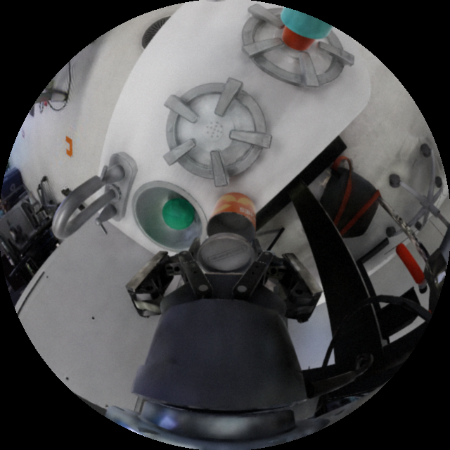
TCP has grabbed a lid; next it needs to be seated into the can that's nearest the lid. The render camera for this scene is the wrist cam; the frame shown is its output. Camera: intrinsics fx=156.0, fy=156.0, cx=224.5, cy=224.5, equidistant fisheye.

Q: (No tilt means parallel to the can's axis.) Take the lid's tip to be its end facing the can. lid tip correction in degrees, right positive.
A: 8
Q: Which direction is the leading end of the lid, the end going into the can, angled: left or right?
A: left
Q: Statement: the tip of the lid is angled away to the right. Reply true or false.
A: false
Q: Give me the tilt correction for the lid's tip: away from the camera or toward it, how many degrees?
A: Toward the camera, 5°
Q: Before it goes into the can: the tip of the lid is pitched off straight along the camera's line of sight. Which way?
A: Away from the lens
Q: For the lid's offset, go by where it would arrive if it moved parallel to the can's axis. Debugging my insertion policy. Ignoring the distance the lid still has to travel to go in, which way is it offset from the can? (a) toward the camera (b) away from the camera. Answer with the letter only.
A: b
